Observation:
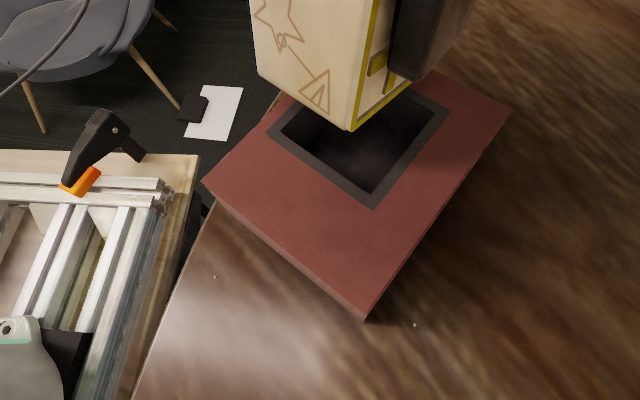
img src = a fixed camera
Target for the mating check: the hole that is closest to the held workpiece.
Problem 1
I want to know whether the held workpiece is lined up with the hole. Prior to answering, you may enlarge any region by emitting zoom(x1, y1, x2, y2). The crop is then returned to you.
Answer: zoom(140, 0, 470, 330)
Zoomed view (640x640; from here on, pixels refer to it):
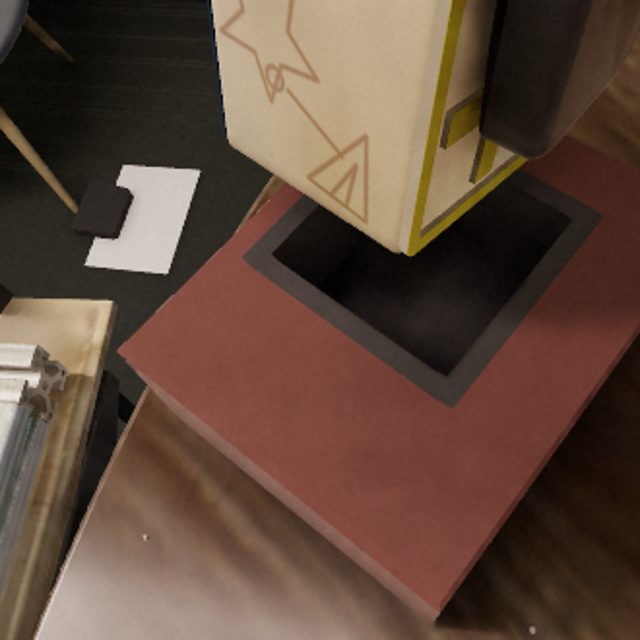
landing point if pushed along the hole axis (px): (384, 200)
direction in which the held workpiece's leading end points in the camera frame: [-0.08, 0.57, 0.82]
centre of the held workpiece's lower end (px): (382, 150)
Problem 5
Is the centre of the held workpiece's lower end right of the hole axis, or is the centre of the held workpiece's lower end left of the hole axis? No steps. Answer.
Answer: left
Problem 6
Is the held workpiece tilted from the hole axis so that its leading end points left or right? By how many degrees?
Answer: 9° left
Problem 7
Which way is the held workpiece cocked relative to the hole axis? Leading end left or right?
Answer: left
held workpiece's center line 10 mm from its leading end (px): (391, 78)
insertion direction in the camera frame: [0.08, 0.40, 0.91]
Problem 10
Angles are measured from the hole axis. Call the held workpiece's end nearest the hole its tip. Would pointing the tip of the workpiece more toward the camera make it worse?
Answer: Yes
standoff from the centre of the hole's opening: 10 mm
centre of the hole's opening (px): (420, 237)
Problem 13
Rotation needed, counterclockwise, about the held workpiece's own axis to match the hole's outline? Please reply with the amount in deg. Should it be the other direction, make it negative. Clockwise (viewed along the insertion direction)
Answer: 1
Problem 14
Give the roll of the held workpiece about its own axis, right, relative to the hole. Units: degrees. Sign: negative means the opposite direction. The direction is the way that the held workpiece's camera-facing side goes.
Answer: -1
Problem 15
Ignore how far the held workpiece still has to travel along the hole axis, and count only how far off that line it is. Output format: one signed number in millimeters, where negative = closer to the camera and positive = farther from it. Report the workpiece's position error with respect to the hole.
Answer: 7
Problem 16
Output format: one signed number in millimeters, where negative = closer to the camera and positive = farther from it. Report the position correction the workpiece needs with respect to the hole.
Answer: -7
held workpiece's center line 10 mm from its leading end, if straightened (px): (379, 88)
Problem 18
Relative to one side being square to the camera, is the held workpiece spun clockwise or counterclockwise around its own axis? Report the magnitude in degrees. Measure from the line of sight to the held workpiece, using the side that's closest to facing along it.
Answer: 34° clockwise
